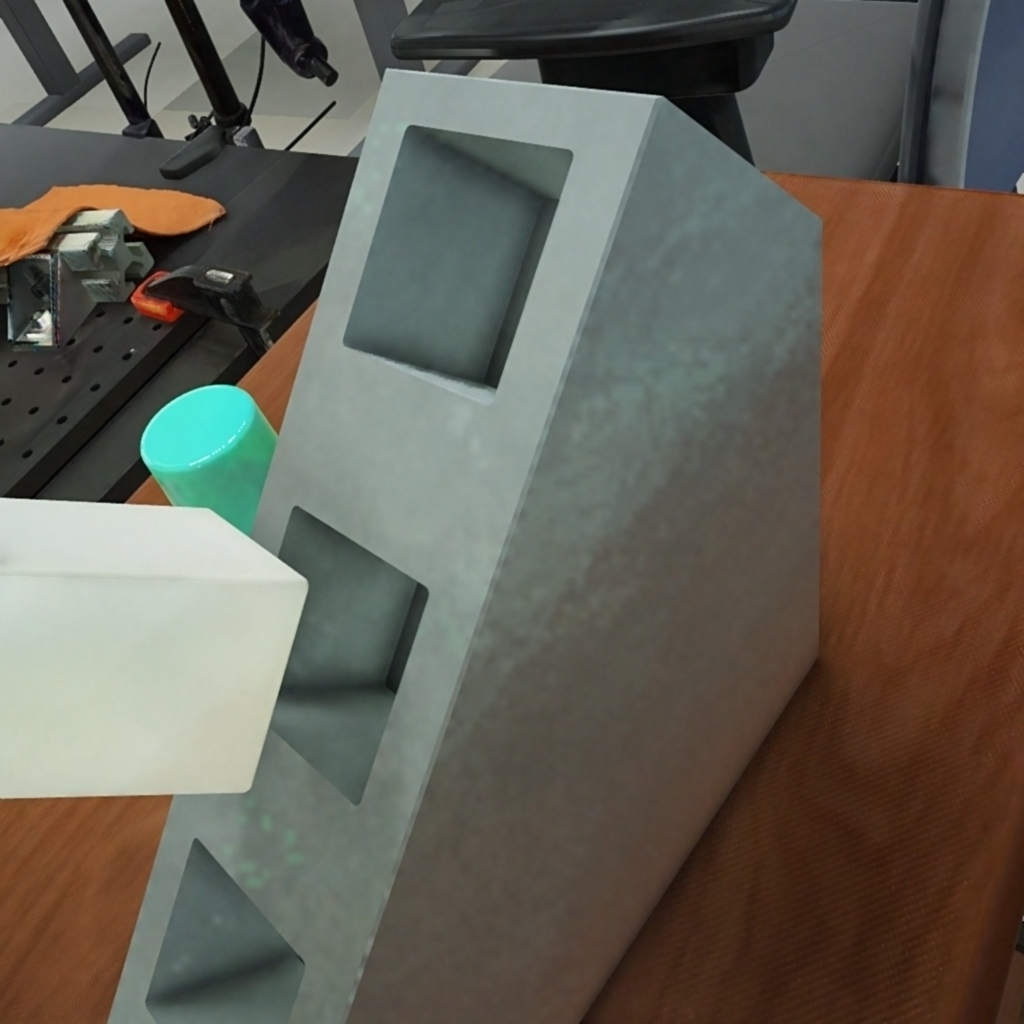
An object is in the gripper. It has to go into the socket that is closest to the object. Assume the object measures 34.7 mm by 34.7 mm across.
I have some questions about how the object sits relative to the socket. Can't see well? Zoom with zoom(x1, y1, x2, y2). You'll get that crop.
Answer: zoom(30, 414, 640, 1024)
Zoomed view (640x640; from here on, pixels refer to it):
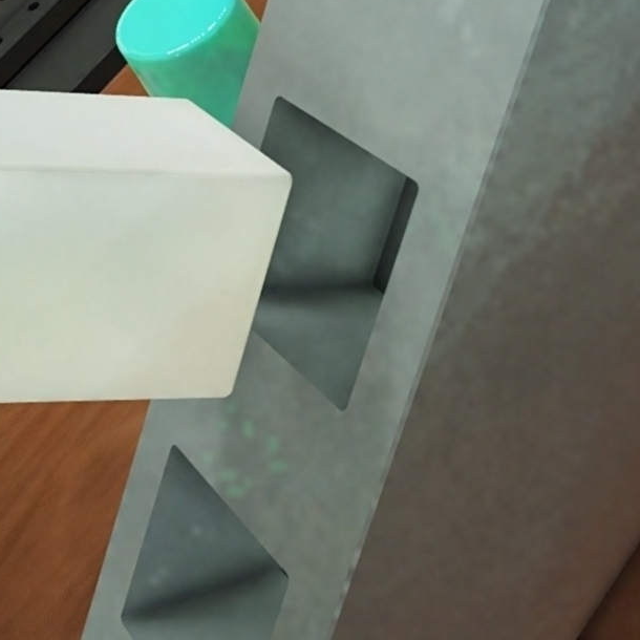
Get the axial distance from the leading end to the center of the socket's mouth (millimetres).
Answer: 17.9
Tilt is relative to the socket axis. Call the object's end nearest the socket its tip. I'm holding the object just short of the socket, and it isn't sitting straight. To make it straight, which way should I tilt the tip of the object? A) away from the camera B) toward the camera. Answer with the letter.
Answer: A
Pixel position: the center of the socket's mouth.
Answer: (308, 245)
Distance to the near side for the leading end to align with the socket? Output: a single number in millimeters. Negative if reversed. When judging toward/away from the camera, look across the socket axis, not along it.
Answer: +1.8
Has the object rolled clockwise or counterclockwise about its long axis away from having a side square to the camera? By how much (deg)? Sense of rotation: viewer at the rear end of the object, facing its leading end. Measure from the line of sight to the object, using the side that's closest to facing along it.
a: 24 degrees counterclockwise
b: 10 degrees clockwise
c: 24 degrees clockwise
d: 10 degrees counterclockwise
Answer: c
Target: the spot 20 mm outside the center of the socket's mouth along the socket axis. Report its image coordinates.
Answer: (203, 248)
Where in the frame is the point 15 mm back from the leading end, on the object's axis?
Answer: (113, 238)
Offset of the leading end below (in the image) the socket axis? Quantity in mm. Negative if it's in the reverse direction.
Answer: -1.4
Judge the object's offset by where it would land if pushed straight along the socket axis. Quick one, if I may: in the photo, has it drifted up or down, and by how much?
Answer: Up, 1.4 mm
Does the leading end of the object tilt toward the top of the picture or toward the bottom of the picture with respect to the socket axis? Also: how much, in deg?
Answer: 2 degrees down
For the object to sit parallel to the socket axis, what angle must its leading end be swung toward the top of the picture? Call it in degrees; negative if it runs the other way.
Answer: +2
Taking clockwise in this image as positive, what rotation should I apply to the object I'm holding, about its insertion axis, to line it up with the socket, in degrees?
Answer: +2°
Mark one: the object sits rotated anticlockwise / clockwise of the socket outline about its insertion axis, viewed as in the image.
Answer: anticlockwise
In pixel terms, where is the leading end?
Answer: (208, 239)
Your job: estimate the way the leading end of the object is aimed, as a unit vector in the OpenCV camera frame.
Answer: [0.70, 0.11, 0.71]
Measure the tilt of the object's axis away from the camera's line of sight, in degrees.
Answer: 60
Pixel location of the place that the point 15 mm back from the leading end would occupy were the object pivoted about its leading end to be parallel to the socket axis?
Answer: (117, 241)
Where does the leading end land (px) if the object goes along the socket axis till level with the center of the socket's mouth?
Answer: (302, 237)
